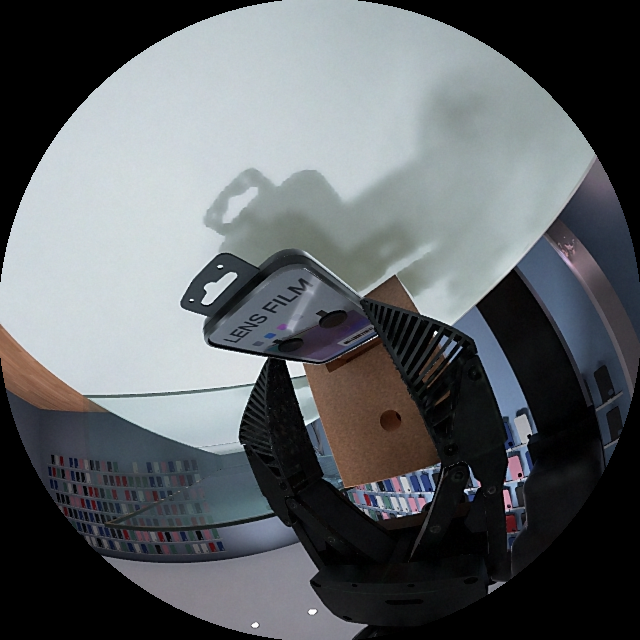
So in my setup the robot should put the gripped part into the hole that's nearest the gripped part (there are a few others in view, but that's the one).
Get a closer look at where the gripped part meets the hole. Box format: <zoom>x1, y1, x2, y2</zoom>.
<zoom>120, 180, 460, 520</zoom>
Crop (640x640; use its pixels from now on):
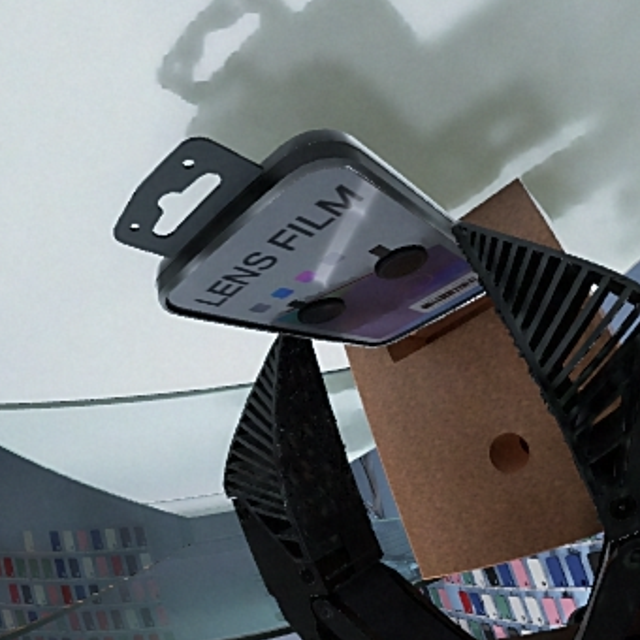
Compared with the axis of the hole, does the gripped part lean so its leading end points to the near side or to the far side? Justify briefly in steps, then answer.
If it were straight, the gripped part would be seen about 30° from end-on
It's seen about 27° from end-on
Its tail end leans 30 - 27 = 3° to the near side, so its leading end points to the far side
Answer: Far side
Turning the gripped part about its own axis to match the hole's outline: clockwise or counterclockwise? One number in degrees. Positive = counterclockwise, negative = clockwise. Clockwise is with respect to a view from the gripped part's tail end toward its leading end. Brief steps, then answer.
Across its leading end, its midline runs from [385, 335] to [496, 274]
Matched to the hole, that would run from [386, 337] to [495, 272]
So it's rolled about 2° clockwise
Answer: 2
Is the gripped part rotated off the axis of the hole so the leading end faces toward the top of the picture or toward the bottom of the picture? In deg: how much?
1° down
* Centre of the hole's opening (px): [449, 310]
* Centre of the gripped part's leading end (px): [438, 307]
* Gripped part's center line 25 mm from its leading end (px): [402, 294]
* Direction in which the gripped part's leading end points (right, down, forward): [0.55, 0.24, 0.80]
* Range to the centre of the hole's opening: 15.4 cm
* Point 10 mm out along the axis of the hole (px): [435, 307]
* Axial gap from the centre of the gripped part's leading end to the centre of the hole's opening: 8.3 mm
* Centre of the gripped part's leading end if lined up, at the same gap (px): [438, 307]
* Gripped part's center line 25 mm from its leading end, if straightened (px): [398, 295]
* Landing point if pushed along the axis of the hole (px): [449, 310]
